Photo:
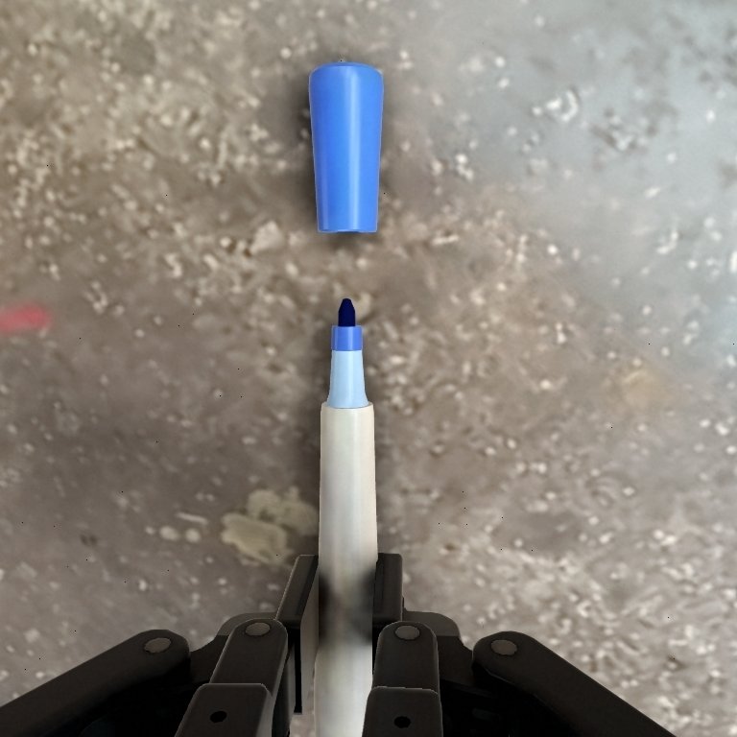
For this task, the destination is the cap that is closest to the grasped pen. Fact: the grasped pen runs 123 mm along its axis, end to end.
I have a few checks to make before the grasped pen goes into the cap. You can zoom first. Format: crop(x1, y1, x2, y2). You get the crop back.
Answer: crop(240, 210, 500, 470)
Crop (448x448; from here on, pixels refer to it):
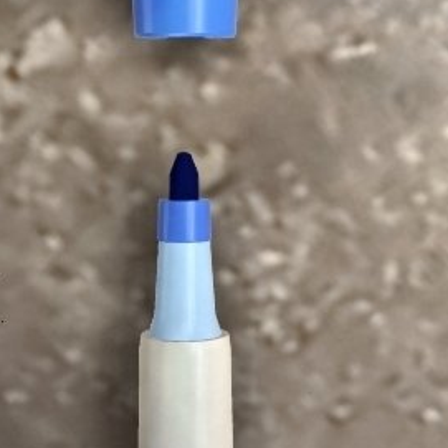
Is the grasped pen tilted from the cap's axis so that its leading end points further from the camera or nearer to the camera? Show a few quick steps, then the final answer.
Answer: Leading end at [183, 151]
30 mm back along its center line: [185, 351]
If it were straight, that would be at [185, 346]
The difference has a component of 5.3 px nearer to the camera
At about 1.95 px/mm, that's 5.3 / 1.95 = 2.7 mm
Its rear end leans asin(2.7 / 30) = 5° that way, so its leading end points further from the camera
Answer: Further
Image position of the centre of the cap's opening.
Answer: [185, 37]
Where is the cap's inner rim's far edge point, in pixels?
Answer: [185, 38]
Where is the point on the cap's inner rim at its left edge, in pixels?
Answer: [145, 37]
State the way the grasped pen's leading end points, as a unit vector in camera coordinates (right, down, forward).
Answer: [0.00, -0.99, -0.13]
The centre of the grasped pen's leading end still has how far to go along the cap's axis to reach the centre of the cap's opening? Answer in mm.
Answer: 16.3 mm
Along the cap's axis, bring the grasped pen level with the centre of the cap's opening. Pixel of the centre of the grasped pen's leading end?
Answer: [182, 37]
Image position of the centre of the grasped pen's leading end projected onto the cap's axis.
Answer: [186, 150]
